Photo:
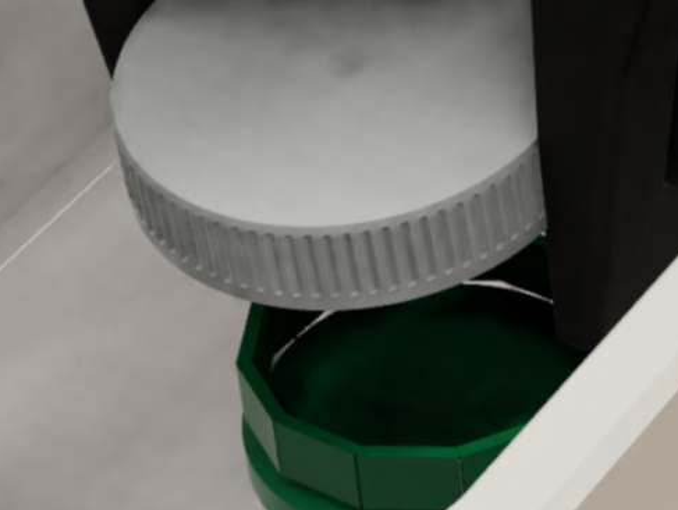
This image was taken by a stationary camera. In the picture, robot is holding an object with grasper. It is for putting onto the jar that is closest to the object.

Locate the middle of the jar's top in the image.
(430, 333)
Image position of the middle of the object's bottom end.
(361, 142)
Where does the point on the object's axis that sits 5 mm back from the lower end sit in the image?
(352, 98)
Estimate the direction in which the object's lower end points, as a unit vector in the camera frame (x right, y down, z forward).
[0.13, 0.67, 0.73]
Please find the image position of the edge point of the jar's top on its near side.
(445, 459)
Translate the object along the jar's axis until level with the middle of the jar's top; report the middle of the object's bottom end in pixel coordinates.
(384, 337)
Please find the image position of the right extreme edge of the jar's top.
(625, 311)
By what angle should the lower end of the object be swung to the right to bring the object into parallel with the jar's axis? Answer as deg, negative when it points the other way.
-3
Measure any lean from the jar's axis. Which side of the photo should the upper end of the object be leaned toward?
The right.
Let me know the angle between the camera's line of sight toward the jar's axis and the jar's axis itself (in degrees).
52°
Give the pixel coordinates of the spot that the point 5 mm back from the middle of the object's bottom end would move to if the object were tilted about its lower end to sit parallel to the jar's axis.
(355, 94)
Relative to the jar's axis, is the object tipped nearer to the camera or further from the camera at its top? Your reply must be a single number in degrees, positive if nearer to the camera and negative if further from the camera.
6
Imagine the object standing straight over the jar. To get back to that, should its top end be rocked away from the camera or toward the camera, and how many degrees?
Away from the camera, 6 degrees.
